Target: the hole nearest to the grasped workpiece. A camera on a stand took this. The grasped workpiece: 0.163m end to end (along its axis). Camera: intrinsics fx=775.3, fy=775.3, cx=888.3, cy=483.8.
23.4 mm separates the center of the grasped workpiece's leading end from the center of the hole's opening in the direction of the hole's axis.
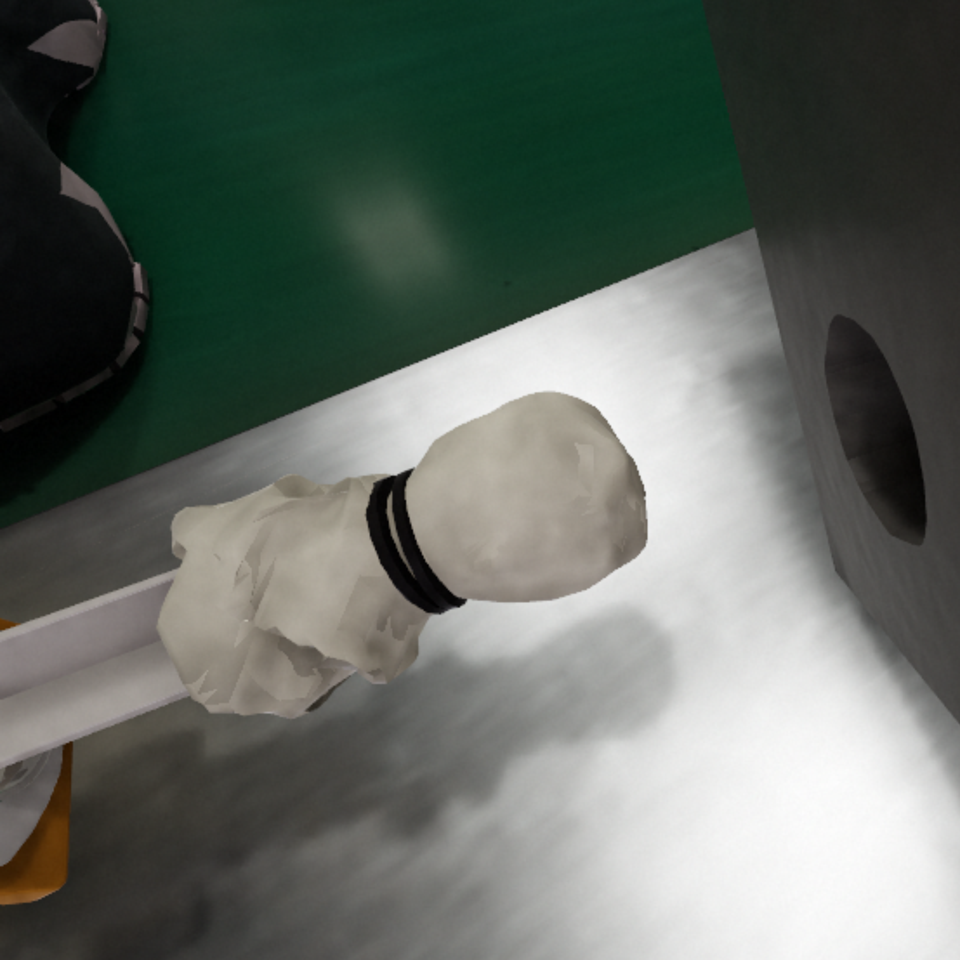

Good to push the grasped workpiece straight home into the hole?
No. Swing the grasped workpiece's back end 3° toward the top of the picture and 7° nearer to the camera, pivoting on its leading end. Shift the grasped workpiece 3.9 mm toward the bottom of the picture and 3.4 mm nearer to the camera. Then guide it straight in.
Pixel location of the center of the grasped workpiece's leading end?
[635, 468]
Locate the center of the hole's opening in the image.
[871, 434]
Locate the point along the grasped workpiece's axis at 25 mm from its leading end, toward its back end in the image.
[374, 566]
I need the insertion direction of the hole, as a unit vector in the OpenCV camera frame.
[0.90, -0.31, 0.31]
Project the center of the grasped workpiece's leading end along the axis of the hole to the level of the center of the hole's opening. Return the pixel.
[851, 402]
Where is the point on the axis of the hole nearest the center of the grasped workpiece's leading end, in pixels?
[649, 507]
